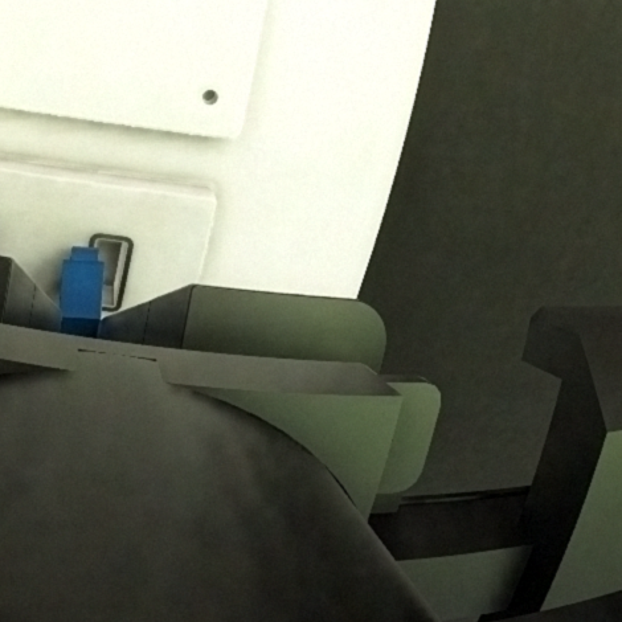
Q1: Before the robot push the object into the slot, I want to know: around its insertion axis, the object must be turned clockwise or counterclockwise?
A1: Clockwise

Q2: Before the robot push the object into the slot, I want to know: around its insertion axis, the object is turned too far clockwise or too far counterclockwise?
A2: Too far counterclockwise

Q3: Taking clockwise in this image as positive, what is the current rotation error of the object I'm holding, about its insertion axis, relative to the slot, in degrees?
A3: -6°

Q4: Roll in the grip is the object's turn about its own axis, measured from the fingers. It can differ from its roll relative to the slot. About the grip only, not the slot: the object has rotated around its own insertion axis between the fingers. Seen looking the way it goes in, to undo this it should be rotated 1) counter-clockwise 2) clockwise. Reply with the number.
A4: 2

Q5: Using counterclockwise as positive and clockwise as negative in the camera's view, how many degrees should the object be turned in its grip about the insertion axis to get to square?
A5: -6°

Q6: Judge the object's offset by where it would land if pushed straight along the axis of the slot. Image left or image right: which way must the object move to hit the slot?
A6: Image right

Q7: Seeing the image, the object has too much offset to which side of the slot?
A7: The left

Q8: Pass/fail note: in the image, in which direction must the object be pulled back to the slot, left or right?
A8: Right
